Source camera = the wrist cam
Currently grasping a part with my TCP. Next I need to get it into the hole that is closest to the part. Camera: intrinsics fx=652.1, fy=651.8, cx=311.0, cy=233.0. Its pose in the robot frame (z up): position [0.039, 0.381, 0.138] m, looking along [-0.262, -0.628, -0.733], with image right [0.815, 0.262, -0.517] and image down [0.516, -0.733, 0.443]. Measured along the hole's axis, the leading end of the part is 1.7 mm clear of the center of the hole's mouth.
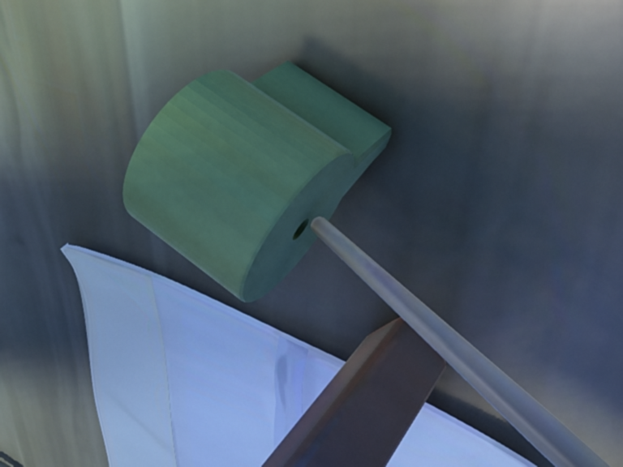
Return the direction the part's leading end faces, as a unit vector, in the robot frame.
[-0.98, 0.07, -0.18]
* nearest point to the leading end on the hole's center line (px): [306, 233]
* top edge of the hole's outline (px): [308, 218]

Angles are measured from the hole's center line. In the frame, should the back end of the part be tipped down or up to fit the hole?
up

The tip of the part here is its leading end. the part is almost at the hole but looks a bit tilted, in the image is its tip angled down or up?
its tip is angled up.
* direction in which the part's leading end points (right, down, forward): [-0.69, -0.64, 0.35]
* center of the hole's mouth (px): [300, 229]
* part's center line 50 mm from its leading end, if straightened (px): [499, 352]

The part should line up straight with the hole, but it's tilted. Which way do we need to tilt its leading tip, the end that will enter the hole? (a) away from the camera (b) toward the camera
b

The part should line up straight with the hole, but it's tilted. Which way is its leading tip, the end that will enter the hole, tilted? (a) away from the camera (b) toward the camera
a
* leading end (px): [313, 220]

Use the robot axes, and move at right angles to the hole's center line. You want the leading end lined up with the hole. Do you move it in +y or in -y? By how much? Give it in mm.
-y, 3.9 mm

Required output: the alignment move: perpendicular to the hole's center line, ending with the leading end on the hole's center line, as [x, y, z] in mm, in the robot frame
[-0.3, -3.9, 0.7]

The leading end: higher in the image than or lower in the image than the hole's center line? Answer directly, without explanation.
higher

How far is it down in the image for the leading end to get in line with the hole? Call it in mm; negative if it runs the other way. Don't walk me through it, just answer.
3.5

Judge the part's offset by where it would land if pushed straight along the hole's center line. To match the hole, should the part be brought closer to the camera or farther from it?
Farther

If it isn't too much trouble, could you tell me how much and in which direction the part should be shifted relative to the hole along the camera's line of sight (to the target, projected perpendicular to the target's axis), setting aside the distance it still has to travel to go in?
2.0 mm away from the camera
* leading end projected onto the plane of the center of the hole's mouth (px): [307, 216]
